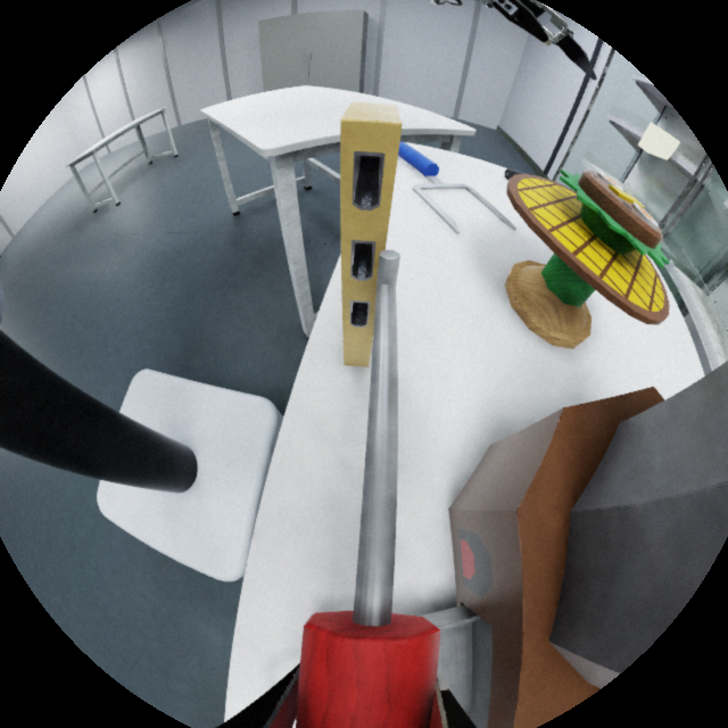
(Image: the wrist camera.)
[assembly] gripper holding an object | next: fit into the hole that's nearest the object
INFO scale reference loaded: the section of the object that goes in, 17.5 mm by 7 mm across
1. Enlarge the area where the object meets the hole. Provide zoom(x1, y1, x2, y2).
zoom(250, 170, 540, 460)
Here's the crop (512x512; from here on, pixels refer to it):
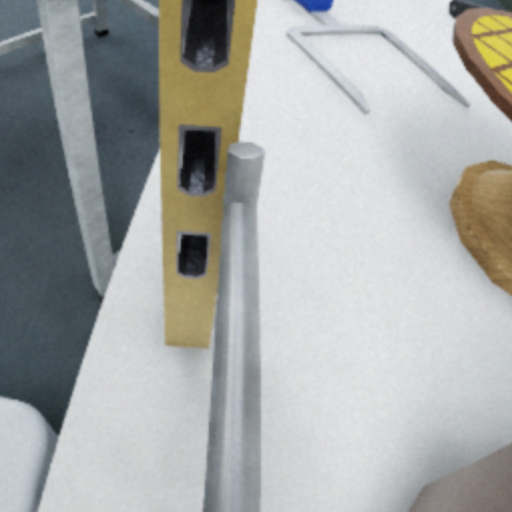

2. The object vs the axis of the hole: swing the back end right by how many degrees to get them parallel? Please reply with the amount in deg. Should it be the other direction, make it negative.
+1

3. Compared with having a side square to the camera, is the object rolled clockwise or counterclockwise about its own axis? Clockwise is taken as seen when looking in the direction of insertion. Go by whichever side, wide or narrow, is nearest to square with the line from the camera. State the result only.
clockwise

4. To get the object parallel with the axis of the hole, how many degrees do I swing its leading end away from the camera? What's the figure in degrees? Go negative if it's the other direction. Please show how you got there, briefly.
If it were straight, the object would be seen about 43° from end-on
It's seen about 31° from end-on
Its back end leans 43 - 31 = 12° toward the camera, so its leading end points away from the camera
Final answer: -12

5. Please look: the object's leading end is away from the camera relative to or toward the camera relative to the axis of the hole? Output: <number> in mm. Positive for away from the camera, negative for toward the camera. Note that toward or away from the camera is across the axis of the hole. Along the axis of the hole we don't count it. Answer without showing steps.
-0.6
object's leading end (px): [242, 177]
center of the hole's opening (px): [198, 163]
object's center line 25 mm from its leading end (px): [241, 252]
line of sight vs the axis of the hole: 42 deg
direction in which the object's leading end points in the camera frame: [0.07, -0.77, 0.64]
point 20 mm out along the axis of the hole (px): [192, 232]
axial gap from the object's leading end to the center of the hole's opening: 4.7 mm
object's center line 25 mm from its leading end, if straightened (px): [242, 273]
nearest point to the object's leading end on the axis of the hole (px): [196, 177]
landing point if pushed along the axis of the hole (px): [241, 162]
